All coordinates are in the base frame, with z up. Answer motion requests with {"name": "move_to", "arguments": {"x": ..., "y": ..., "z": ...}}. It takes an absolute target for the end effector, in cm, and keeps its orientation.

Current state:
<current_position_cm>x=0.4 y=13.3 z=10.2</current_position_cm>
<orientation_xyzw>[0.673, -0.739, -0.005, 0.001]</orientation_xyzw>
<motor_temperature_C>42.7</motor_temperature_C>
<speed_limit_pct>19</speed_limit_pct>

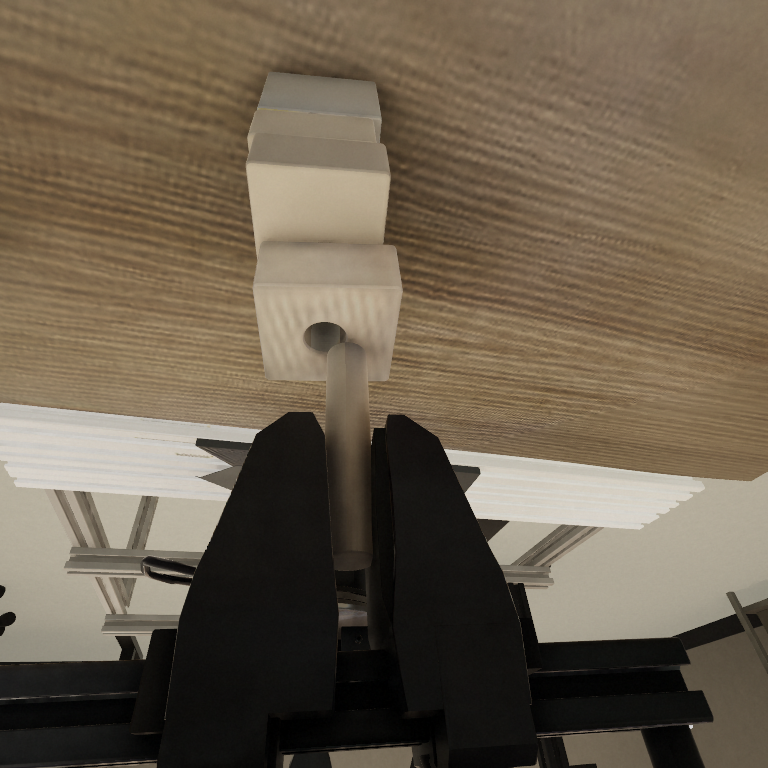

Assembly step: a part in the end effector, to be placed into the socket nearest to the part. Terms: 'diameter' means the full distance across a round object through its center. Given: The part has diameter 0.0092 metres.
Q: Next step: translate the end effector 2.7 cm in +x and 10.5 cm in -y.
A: {"name": "move_to", "arguments": {"x": 3.1, "y": 2.8, "z": 10.2}}
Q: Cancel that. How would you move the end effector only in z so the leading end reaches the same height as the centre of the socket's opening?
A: {"name": "move_to", "arguments": {"x": 0.4, "y": 13.3, "z": 10.2}}
